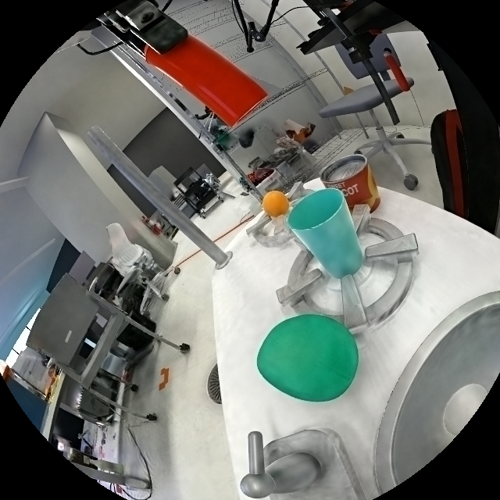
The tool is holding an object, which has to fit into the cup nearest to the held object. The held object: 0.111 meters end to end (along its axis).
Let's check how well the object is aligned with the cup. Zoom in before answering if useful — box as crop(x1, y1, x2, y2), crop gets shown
crop(140, 0, 440, 300)
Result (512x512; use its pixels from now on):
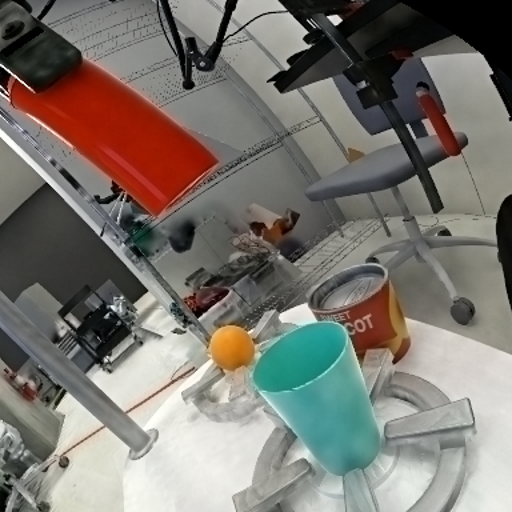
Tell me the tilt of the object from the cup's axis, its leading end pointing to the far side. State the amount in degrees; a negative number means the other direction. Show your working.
Leading end at x=188, y=190
50 mm back along its center line: x=99, y=115
If it were straight, that would be at x=109, y=107
The difference has a component of 0.9 px to the near side
At about 0.92 px/mm, that's 0.9 / 0.92 = 1.0 mm
Its top leans asin(1.0 / 50) = 1° that way, so its leading end points to the far side
Answer: 1
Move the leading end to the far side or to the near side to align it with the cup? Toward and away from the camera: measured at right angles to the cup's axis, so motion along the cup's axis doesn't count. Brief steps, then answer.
Leading end at x=188, y=190, cup at x=297, y=354
Gap along the axis ≈ 82.1 mm
Pushed straight in, it lands at x=297, y=341
Its miss has a component of 11.1 px to the far side
Scale that way ≈ 1.05 px/mm
Offset = 11.1 / 1.05 = 10.6 mm
Answer: Near side
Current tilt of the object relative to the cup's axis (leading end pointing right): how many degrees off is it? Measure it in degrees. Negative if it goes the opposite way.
6
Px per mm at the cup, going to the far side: 1.1
